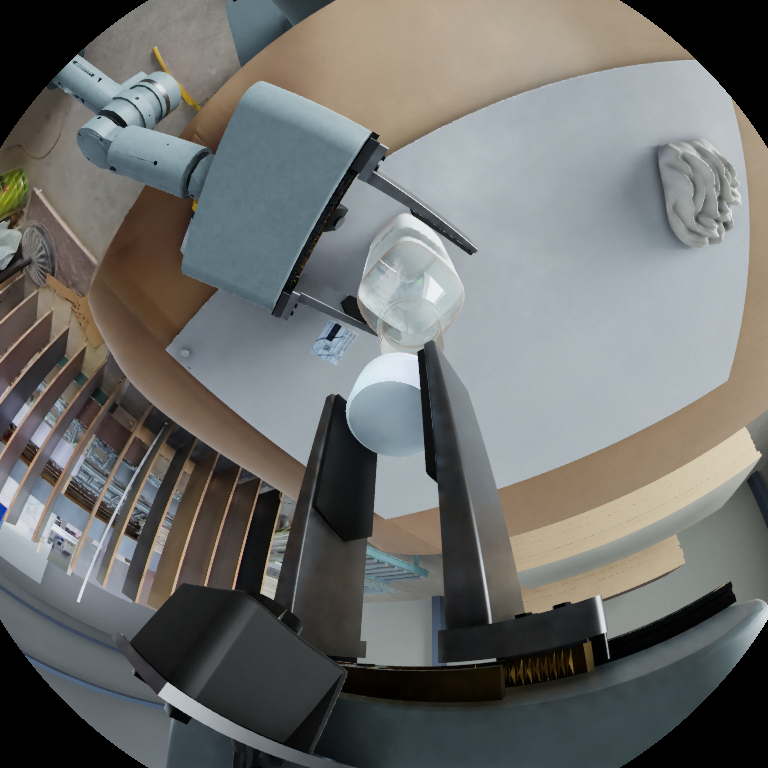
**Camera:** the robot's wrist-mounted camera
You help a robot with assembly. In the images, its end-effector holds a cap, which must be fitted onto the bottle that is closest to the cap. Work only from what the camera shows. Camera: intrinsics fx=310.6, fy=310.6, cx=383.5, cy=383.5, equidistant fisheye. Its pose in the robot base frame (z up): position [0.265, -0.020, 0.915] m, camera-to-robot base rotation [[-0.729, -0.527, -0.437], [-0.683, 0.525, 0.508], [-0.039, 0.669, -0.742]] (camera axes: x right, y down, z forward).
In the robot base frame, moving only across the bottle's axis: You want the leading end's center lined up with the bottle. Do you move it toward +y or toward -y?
-y
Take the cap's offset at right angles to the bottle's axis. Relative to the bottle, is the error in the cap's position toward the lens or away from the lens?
Toward the lens
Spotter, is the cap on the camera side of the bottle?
Yes
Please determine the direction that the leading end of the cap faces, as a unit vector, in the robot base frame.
[-0.24, 0.06, -0.97]
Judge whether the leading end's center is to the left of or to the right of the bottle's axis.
left
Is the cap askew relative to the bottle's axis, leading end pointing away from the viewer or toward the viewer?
away
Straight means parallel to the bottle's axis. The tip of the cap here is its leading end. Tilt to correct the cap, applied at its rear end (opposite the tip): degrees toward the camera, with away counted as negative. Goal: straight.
-12.8°
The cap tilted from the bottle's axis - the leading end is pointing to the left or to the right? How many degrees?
right, 6.7 deg
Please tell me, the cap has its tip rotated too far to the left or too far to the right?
Too far to the right.
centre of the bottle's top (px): [412, 347]
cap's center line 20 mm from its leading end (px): [394, 421]
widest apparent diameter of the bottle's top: 64 px
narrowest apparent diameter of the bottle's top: 52 px
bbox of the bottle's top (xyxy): [380, 320, 444, 372]
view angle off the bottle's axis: 35.4 deg
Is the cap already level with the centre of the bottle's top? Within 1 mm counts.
no
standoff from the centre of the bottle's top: 37.0 mm
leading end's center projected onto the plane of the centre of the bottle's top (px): [400, 343]
